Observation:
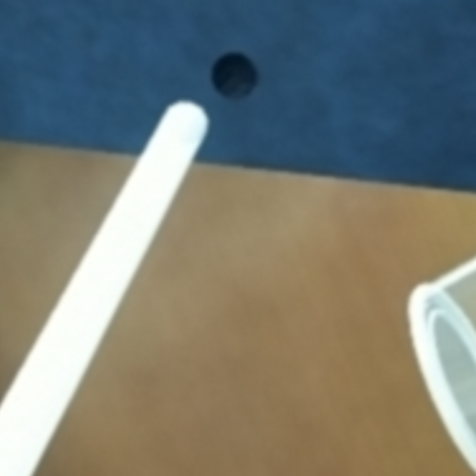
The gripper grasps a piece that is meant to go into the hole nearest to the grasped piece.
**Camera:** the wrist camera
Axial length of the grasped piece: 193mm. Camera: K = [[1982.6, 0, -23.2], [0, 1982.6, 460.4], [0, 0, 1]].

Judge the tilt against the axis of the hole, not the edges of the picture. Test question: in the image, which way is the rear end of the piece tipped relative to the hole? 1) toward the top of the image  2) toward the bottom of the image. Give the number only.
2

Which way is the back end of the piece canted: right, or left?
It's canted right.

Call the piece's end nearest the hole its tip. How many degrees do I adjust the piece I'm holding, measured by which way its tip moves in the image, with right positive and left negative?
3°
